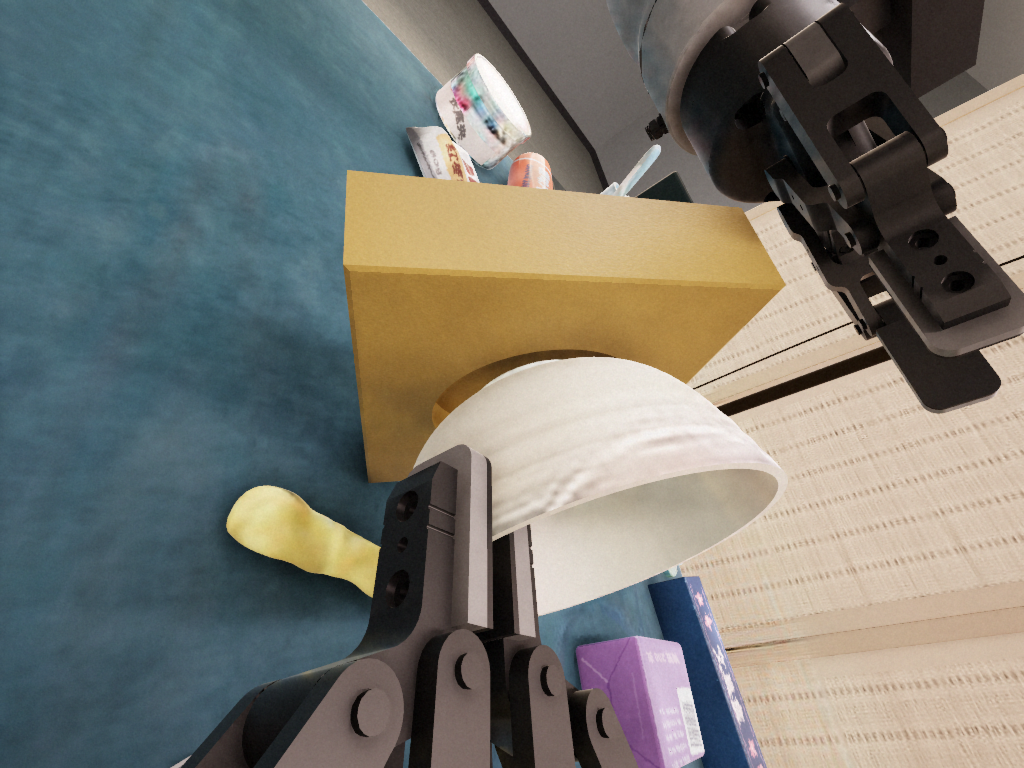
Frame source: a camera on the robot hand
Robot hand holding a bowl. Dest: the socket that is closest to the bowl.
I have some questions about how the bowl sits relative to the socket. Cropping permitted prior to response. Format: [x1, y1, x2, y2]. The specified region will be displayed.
[200, 210, 700, 710]
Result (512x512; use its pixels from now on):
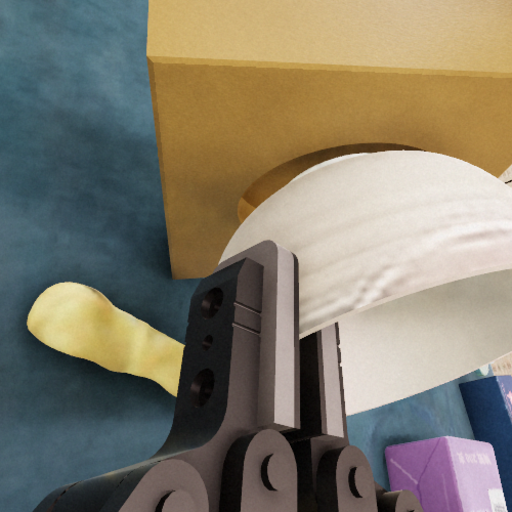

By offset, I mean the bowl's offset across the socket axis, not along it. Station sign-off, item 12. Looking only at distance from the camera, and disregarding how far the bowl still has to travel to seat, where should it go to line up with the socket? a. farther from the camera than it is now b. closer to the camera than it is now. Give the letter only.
a

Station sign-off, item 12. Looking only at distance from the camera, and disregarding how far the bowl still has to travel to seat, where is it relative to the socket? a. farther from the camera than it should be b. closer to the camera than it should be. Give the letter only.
b

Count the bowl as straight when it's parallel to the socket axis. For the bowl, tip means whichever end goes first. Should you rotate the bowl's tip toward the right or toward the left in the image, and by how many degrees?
Toward the right, 8.3°

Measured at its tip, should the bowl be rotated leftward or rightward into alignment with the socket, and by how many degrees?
Rightward, 8.3°

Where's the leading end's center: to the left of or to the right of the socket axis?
Left

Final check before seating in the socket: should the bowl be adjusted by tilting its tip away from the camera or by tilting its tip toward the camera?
It should be adjusted by tilting its tip 5.0° toward the camera.

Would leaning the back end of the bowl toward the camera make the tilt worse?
Yes
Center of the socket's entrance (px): x=344, y=203
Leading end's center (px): x=339, y=199
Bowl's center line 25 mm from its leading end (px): x=362, y=259
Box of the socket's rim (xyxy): [238, 142, 449, 246]
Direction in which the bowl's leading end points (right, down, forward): [-0.28, -0.78, 0.57]
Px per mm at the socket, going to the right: 2.5
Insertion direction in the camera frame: [-0.15, -0.86, 0.50]
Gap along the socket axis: 6.6 mm
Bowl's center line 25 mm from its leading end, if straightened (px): x=352, y=264
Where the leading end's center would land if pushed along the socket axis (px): x=336, y=183
